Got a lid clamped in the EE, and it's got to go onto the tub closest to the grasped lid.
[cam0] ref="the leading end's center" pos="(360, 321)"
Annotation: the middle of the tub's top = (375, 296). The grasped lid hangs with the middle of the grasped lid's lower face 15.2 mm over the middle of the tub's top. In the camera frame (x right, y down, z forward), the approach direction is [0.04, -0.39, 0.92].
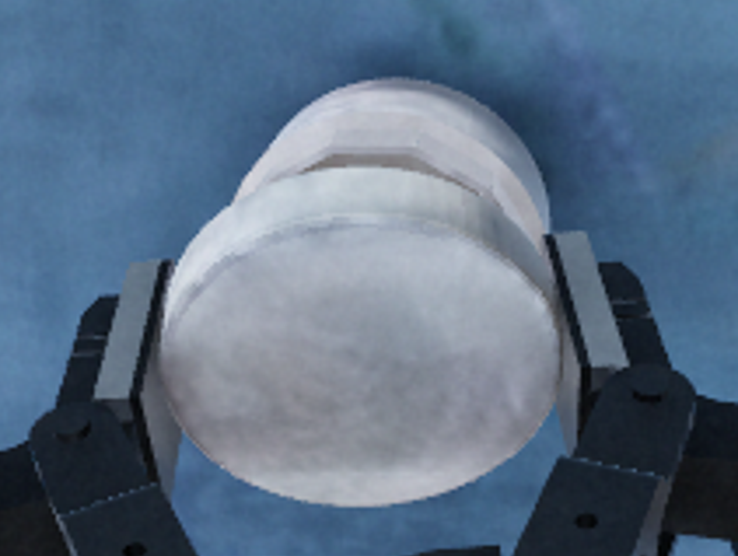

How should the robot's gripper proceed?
Tilt the lid's rear end 13 deg left and 15 deg towards the camera, pivoting on its leading end. Move the lid 1.0 mm right and 2.2 mm away from the camera. Then push it straight on.
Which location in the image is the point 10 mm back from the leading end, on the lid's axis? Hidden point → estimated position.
(362, 368)
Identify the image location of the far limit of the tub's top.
(332, 429)
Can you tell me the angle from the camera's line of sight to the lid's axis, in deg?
42
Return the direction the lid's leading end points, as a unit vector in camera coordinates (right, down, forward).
[-0.10, -0.66, 0.75]
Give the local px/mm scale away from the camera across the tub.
5.6
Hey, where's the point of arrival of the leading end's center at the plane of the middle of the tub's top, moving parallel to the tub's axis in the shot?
(373, 282)
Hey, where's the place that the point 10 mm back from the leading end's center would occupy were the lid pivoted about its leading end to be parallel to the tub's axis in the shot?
(351, 350)
